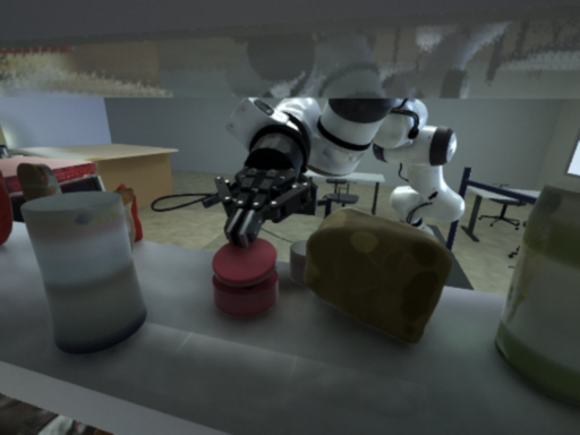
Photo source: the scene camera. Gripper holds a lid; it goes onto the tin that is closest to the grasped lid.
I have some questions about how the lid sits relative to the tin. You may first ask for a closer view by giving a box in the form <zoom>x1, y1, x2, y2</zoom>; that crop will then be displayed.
<zoom>190, 200, 320, 330</zoom>
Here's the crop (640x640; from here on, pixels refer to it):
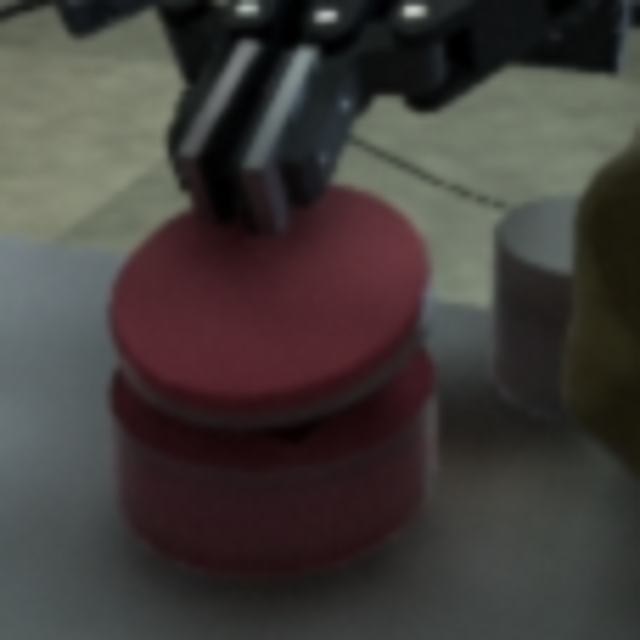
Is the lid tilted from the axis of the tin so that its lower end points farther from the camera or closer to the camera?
farther
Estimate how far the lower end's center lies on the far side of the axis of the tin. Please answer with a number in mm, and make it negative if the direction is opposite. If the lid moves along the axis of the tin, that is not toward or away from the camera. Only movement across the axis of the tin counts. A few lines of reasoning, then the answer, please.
Lower end at [276, 307], tin at [274, 375]
Gap along the axis ≈ 12.1 mm
Pushed straight on, it lands at [277, 358]
Its miss has a component of 16.3 px farther from the camera
Scale that way ≈ 2.52 px/mm
Offset = 16.3 / 2.52 = 6.5 mm
Final answer: +6.5
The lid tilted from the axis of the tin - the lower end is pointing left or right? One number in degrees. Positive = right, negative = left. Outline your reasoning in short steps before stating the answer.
Lower end at [276, 307]
10 mm back along its center line: [269, 270]
If it were straight, that would be at [275, 263]
The difference has a component of 6.1 px left
At about 4.99 px/mm, that's 6.1 / 4.99 = 1.2 mm
Its tail end leans asin(1.2 / 10) = 7° that way, so its lower end points right
Final answer: +7
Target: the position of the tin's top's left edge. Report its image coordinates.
[108, 385]
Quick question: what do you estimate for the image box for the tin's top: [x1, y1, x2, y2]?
[108, 298, 435, 471]
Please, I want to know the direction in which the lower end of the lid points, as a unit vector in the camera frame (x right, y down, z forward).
[0.05, 0.83, 0.55]
